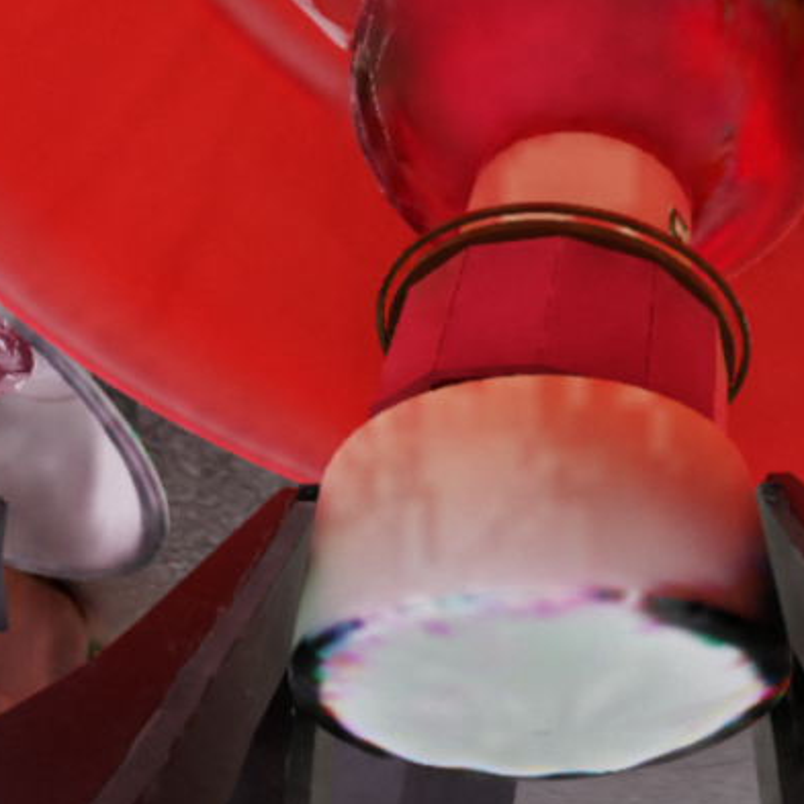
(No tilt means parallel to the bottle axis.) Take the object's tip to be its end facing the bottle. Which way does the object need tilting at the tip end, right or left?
Right
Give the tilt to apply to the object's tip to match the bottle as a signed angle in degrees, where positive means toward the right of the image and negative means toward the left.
+8°
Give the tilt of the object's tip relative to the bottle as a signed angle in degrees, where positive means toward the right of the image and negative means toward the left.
-8°
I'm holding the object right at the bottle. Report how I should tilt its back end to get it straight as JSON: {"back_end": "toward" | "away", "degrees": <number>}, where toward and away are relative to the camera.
{"back_end": "away", "degrees": 4}
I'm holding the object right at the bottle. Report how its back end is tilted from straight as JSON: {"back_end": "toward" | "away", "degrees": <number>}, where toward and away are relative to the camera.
{"back_end": "toward", "degrees": 4}
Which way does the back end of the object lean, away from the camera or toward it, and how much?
Toward the camera, 4 degrees.
